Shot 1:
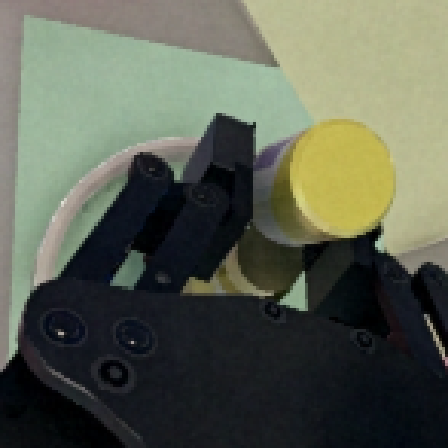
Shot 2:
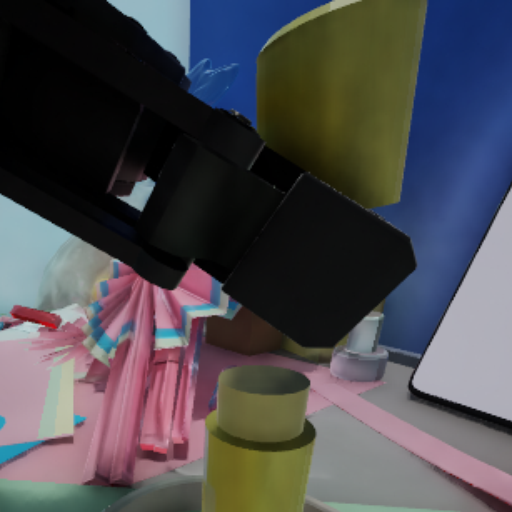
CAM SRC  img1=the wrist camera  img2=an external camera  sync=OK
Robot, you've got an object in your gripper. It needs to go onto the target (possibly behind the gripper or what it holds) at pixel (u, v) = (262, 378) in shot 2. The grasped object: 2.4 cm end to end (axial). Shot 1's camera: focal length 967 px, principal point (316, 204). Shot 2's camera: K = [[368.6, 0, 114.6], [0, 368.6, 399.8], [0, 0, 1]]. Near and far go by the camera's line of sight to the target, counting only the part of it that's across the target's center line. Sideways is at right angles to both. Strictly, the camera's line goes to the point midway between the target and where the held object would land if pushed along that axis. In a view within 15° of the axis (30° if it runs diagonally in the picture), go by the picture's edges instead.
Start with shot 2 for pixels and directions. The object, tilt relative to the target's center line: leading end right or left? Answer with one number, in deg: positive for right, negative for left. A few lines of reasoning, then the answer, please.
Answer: Leading end at (322, 213)
20 mm back along its center line: (332, 61)
If it were straight, that would be at (344, 61)
The difference has a component of 12.9 px left
At about 8.05 px/mm, that's 12.9 / 8.05 = 1.6 mm
Its rear end leans asin(1.6 / 20) = 5° that way, so its leading end points right
Answer: 5
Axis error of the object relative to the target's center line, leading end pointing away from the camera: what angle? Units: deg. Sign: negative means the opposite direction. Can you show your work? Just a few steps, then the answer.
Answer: If it were straight, the object would be seen about 92° from end-on
It's seen about 88° from end-on
Its rear end leans 92 - 88 = 4° toward the camera, so its leading end points away from the camera
Answer: 4
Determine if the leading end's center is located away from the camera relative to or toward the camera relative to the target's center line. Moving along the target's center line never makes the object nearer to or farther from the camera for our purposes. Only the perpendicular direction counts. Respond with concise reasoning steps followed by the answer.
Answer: Shot 2: leading end at (322, 213), target at (262, 378)
Shot 1: leading end at (292, 192), target at (271, 255)
Let g be the gap along the axis, d the offset away from shot 2's camera, and s the offset to the right in shot 2
s ≈ 6.4 mm
In shot 2 it looks 28.4 mm out along the axis: 0.94 g + 0.34 d - 0.02 s = 28.4
In shot 1 it looks 9.0 mm out along the axis: 0.36 g - 0.72 d + 0.59 s = 9.0
Solving: g = 27.9 mm, d = 6.7 mm
Answer: away
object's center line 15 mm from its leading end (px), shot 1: (325, 182)
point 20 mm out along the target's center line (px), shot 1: (303, 239)
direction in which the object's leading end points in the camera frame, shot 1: [-0.42, 0.11, 0.90]
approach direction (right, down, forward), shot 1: [-0.37, 0.20, 0.91]
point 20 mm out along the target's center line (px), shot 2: (274, 267)
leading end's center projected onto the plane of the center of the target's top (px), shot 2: (300, 370)
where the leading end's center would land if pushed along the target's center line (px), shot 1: (249, 219)
